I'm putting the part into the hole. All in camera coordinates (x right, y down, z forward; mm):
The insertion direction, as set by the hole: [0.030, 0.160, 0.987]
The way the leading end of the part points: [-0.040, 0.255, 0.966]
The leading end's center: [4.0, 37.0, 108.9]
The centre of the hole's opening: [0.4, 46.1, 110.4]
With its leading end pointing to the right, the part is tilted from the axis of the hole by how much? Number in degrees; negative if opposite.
-4

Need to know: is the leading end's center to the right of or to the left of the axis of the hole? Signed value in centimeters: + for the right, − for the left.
0.4

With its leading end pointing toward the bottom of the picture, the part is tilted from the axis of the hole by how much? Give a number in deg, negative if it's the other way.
6

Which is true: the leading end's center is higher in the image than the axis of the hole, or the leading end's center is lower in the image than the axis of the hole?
Higher
